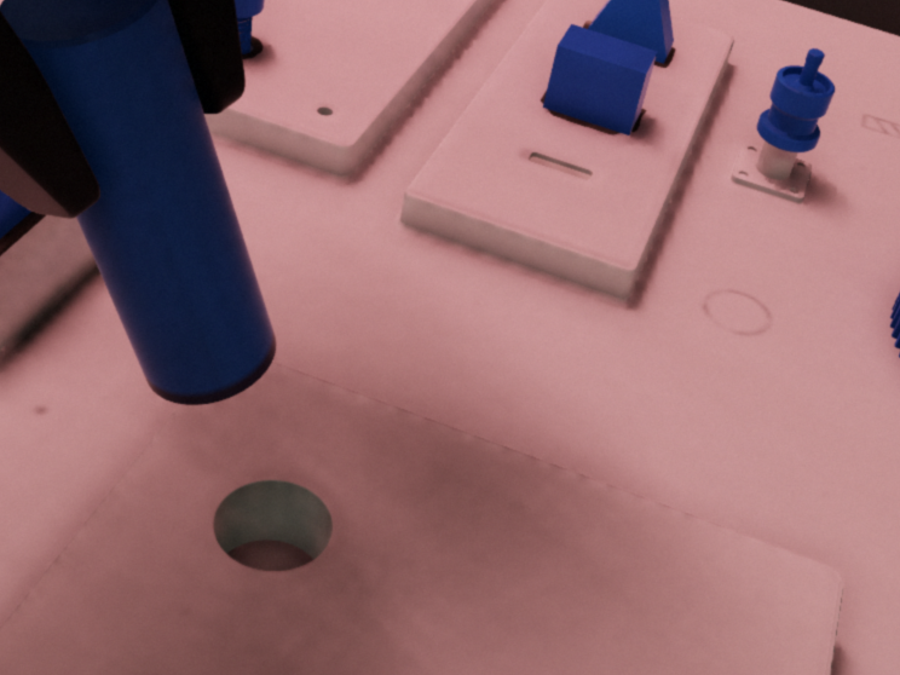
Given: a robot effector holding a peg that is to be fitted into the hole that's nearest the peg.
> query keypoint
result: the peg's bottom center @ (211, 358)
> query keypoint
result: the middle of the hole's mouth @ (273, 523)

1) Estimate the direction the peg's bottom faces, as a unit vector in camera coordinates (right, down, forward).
[0.10, 0.72, 0.69]

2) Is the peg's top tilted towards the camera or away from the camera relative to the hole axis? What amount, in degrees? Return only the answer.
Towards, 2.8 degrees

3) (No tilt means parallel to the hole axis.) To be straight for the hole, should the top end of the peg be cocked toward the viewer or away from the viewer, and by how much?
Away from the viewer, 2.8°

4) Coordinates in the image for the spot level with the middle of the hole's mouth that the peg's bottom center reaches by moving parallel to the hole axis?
(202, 558)

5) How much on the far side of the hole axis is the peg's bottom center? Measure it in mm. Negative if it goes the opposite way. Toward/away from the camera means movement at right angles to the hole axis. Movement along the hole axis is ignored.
-6.8

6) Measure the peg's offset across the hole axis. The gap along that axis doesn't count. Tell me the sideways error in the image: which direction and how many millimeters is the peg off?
Left, 9.6 mm

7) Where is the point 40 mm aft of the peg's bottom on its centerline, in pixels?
(109, 80)

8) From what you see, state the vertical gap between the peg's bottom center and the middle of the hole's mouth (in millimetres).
37.8 mm

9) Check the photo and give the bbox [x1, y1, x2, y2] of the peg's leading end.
[146, 312, 277, 407]

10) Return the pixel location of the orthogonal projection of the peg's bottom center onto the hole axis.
(293, 327)

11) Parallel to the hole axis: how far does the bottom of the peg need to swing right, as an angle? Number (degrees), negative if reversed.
-16.3

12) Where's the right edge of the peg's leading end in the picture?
(277, 349)

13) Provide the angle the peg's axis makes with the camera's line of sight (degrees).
47.4 degrees
